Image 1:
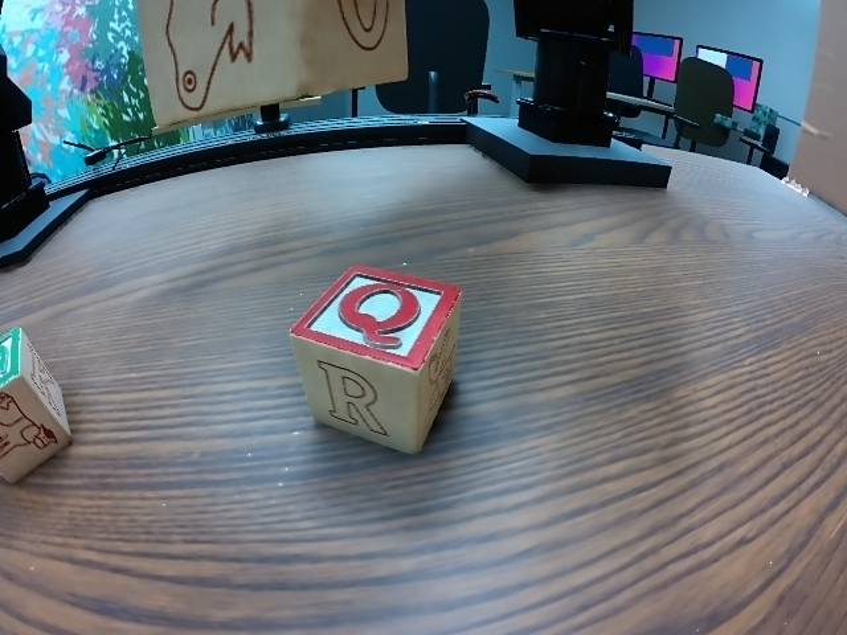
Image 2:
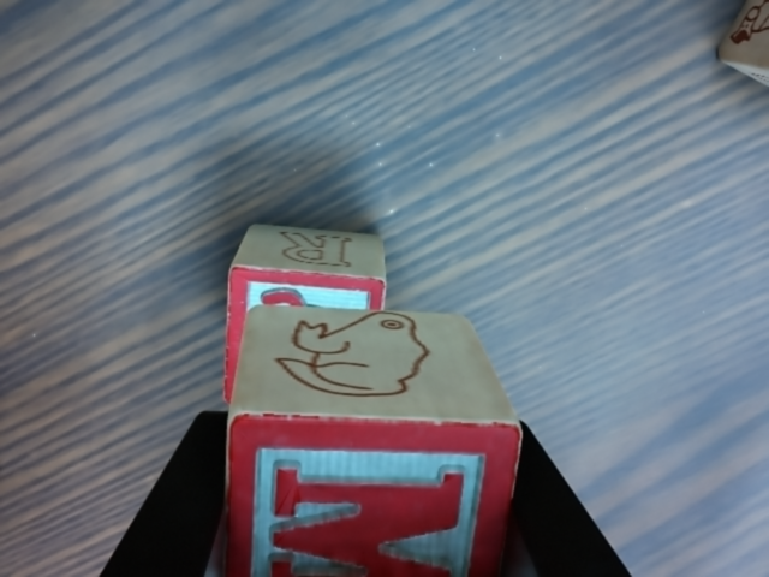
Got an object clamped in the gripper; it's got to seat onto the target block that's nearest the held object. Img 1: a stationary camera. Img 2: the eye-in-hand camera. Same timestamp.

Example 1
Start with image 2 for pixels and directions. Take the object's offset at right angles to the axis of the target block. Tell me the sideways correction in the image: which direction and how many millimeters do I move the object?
Left, 9 mm
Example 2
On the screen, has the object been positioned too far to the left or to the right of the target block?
It has been positioned too far to the right.
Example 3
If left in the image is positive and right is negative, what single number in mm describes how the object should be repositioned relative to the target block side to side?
+9 mm
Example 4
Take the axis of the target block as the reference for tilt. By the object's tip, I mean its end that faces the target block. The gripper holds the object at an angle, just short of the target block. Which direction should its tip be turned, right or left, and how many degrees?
Right, 4 degrees
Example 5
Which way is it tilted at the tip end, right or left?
left
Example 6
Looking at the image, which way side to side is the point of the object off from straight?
Left
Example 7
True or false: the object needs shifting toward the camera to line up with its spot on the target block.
False
